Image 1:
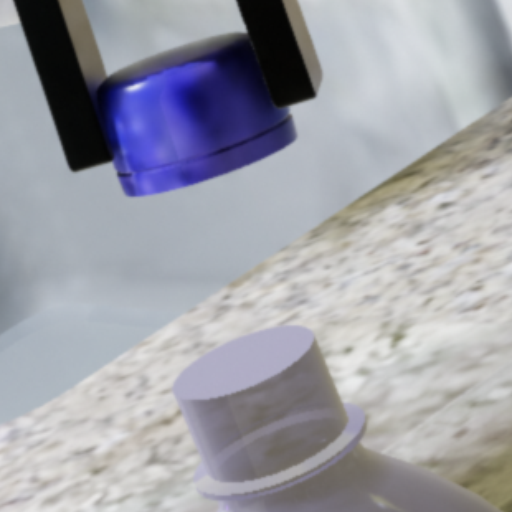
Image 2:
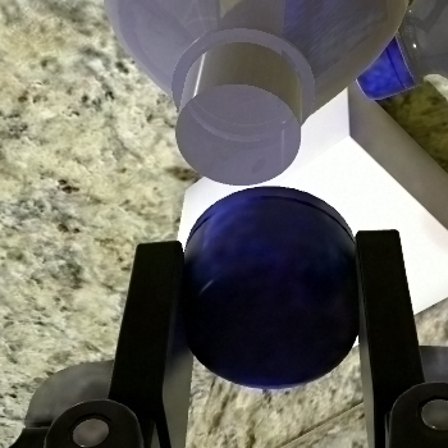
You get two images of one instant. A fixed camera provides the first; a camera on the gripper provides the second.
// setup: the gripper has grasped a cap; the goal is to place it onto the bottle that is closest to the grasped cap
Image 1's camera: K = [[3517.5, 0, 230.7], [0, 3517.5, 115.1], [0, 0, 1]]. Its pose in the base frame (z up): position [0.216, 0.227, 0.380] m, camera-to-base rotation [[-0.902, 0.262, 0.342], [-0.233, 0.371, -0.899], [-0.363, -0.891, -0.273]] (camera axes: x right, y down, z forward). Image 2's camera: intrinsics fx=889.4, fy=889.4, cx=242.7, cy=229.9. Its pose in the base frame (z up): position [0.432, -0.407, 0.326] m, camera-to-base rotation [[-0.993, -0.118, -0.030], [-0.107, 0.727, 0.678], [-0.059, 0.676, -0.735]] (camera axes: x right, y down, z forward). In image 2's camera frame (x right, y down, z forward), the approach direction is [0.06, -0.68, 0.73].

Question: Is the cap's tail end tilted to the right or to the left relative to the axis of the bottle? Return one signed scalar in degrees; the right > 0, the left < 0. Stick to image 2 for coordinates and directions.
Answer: 1
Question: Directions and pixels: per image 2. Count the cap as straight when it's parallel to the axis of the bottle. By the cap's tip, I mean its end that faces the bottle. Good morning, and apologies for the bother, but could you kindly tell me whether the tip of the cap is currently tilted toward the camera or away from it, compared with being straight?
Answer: Away
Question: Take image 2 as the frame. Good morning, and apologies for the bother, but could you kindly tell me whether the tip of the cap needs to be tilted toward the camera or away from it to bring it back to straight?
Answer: Toward
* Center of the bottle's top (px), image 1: (243, 361)
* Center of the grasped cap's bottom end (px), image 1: (211, 164)
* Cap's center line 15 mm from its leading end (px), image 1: (182, 80)
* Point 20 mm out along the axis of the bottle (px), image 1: (200, 258)
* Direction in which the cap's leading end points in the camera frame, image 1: [0.32, 0.94, 0.14]
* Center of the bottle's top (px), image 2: (237, 137)
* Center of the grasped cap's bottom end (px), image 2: (270, 259)
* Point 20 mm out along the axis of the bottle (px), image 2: (231, 200)
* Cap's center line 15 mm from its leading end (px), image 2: (270, 313)
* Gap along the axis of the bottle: 35.3 mm
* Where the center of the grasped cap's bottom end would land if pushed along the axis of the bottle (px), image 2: (277, 139)
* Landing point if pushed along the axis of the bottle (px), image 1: (286, 348)
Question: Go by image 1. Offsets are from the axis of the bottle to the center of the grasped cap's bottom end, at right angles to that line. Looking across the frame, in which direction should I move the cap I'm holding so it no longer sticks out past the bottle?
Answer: To the left.
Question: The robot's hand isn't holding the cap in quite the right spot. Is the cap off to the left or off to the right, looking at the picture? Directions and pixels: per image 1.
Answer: It's off to the right.
